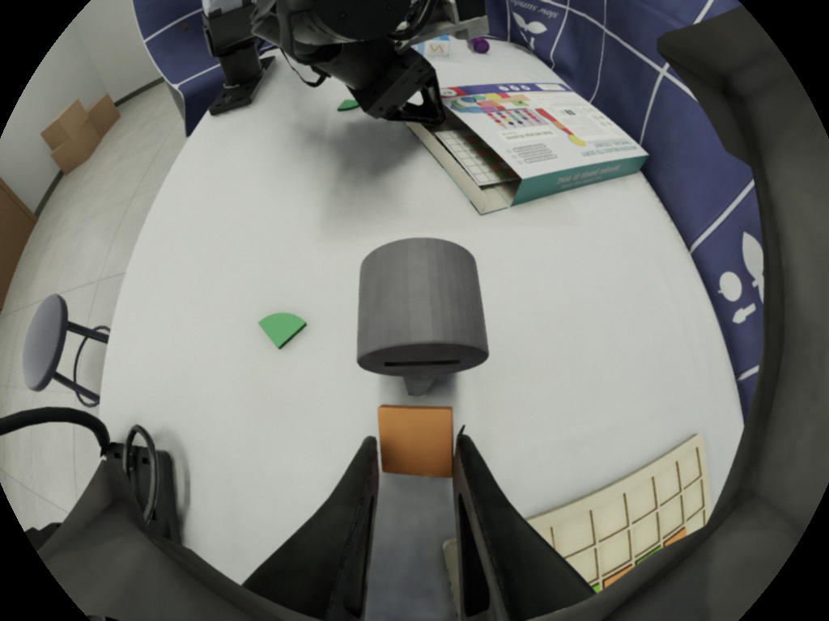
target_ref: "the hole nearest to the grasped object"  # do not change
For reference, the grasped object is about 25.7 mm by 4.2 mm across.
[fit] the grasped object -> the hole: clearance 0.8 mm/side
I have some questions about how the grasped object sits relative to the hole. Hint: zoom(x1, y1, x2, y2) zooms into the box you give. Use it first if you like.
zoom(330, 320, 540, 530)
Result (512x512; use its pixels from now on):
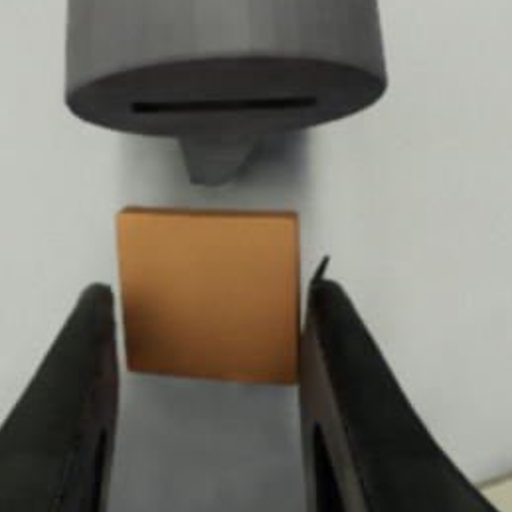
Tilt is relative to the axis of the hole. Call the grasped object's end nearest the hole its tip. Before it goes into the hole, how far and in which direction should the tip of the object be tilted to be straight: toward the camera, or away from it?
22° away from the camera
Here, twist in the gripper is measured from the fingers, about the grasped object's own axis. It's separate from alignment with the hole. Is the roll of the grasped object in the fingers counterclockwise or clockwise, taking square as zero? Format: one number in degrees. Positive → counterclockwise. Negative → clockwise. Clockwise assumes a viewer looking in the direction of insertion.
14
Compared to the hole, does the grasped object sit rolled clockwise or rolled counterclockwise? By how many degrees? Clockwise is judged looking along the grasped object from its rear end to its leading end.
counterclockwise, 17 degrees
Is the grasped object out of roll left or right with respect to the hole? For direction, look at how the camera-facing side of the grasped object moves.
left
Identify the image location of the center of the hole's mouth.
[226, 105]
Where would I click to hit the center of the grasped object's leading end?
[205, 212]
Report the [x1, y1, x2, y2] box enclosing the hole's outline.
[130, 96, 323, 113]
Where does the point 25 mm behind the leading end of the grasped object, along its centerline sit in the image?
[212, 370]
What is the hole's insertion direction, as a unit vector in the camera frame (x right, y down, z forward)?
[-0.04, -0.91, 0.41]
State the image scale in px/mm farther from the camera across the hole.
1.7
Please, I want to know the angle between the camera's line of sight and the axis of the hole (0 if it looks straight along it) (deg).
76 degrees
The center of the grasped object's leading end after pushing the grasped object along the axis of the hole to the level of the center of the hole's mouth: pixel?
[201, 106]
